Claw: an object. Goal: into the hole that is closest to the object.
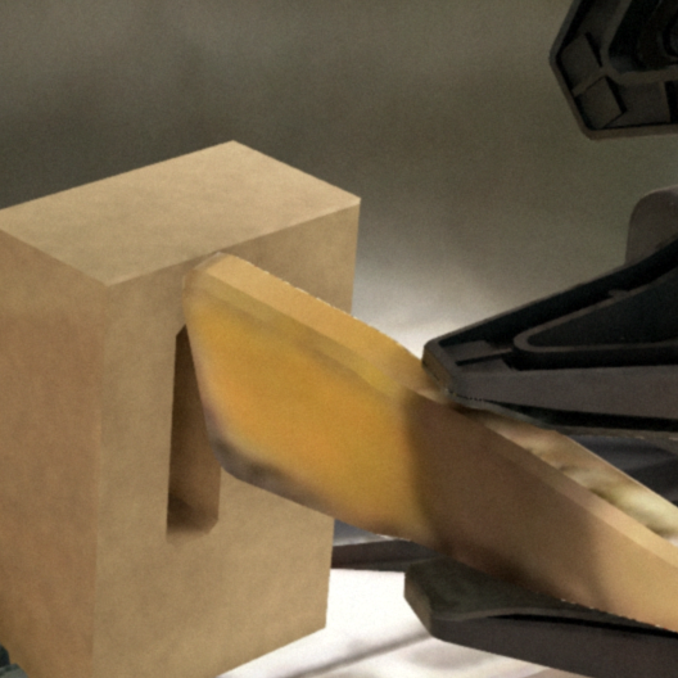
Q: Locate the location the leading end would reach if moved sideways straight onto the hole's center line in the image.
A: [273, 472]
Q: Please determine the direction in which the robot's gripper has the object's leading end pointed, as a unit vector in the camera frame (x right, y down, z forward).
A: [-0.67, -0.33, 0.66]
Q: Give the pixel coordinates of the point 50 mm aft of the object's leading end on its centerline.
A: [475, 481]
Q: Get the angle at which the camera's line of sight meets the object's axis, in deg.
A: 48.4°
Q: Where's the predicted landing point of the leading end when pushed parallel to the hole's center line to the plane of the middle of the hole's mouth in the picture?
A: [130, 314]
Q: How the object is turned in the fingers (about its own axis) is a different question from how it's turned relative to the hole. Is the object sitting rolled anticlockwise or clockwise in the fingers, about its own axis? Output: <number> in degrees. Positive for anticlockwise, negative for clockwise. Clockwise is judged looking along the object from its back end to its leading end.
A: 18.0
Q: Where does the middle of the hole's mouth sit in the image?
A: [197, 430]
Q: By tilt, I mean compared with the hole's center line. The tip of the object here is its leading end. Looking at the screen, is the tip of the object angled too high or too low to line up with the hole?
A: Too low
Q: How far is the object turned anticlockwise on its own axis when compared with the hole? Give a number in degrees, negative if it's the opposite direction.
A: 13.9
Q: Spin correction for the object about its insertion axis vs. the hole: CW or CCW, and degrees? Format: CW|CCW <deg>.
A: CW 13.9
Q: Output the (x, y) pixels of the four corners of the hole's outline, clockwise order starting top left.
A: [176, 325], [230, 306], [217, 530], [165, 551]
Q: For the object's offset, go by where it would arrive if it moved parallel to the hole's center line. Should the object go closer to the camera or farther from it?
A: Farther
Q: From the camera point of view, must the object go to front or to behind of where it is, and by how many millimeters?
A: To behind, 25.3 mm
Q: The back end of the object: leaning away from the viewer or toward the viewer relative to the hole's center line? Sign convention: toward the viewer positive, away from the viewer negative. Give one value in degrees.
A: 1.3
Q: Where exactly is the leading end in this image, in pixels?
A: [208, 355]
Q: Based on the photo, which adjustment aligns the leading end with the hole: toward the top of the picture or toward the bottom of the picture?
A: down
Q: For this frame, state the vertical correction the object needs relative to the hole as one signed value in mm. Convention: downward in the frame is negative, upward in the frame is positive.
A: -10.2 mm
